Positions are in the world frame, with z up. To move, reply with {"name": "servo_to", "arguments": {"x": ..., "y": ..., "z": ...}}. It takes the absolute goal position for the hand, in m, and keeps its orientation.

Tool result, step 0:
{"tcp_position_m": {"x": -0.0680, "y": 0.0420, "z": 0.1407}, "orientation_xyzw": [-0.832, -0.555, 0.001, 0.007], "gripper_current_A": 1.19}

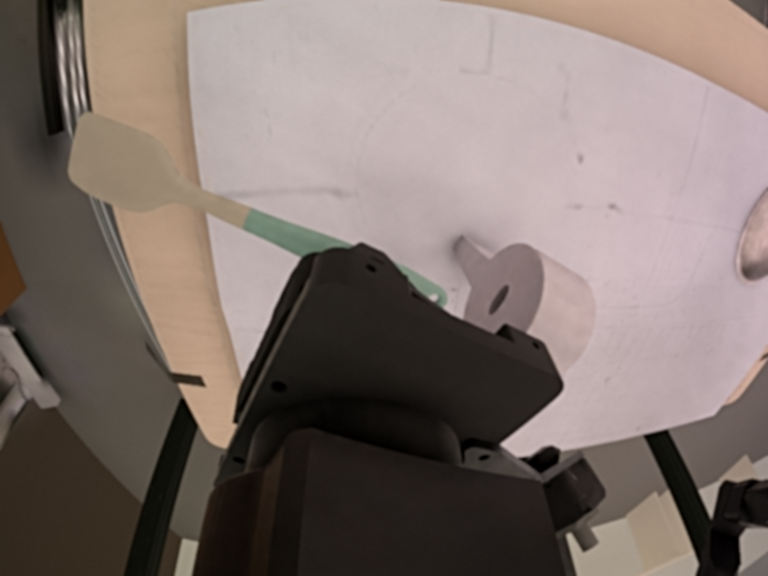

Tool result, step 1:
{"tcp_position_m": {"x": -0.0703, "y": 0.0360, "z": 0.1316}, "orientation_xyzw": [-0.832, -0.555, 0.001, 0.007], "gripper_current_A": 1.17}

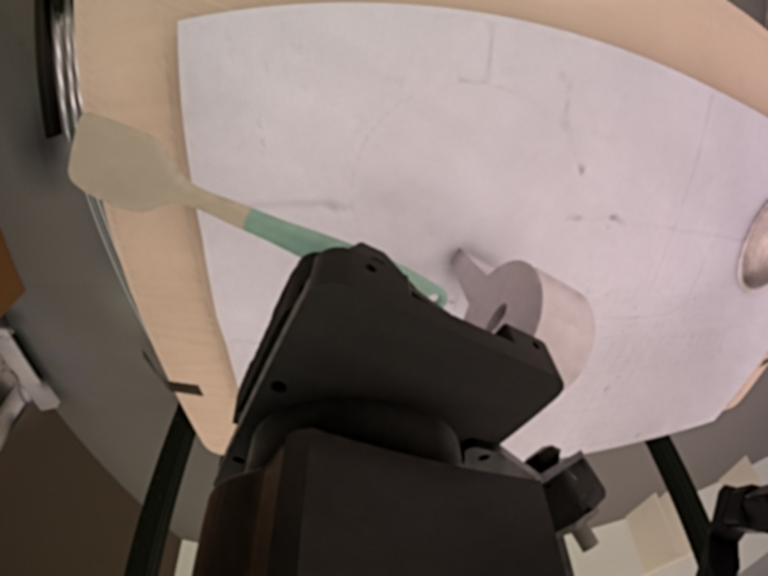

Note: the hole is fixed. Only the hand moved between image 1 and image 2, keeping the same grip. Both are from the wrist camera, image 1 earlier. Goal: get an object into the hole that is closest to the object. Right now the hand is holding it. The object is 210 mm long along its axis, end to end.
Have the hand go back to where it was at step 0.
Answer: {"name": "servo_to", "arguments": {"x": -0.0680, "y": 0.0420, "z": 0.1407}}
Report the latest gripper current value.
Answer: 1.17 A
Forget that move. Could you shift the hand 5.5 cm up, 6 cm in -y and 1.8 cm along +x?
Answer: {"name": "servo_to", "arguments": {"x": -0.0523, "y": -0.0240, "z": 0.1866}}
